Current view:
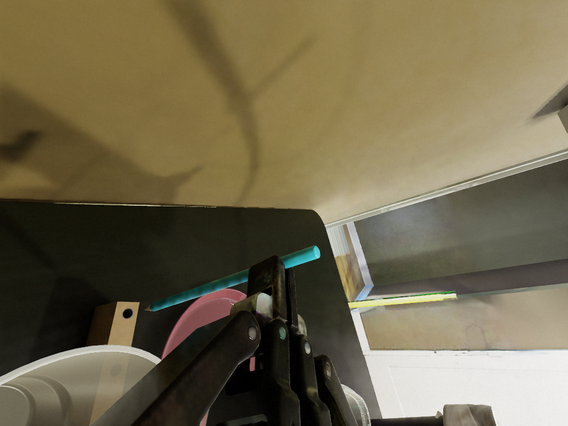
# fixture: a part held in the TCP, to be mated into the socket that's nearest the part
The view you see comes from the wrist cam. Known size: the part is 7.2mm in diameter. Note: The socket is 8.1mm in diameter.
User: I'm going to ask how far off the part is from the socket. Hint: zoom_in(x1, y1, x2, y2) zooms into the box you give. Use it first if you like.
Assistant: zoom_in(110, 250, 210, 350)
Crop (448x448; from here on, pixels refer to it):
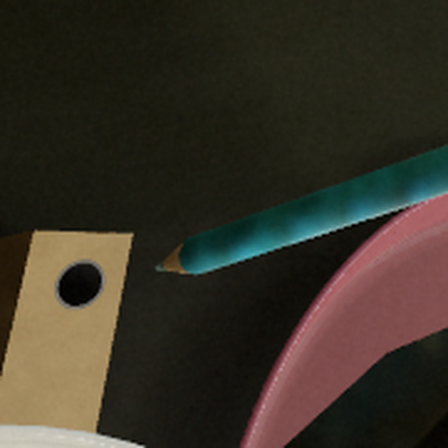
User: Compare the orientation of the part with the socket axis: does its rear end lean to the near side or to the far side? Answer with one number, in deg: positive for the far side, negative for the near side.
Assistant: +1
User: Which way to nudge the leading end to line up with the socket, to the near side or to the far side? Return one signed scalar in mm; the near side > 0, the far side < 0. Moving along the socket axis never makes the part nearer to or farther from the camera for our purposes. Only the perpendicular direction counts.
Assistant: +5
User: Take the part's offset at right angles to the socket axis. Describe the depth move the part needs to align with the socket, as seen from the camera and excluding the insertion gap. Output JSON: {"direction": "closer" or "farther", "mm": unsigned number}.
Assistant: {"direction": "closer", "mm": 5}
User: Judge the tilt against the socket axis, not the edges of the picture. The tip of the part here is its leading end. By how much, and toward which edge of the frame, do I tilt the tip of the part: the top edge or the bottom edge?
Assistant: 4° toward the top edge
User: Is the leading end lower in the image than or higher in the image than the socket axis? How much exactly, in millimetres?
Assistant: 0 mm
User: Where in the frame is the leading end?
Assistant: (157, 268)
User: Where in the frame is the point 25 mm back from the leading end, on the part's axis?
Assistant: (228, 243)
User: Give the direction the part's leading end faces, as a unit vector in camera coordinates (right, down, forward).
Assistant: [-0.81, 0.37, 0.46]
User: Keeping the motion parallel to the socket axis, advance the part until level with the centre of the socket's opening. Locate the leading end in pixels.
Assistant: (108, 277)
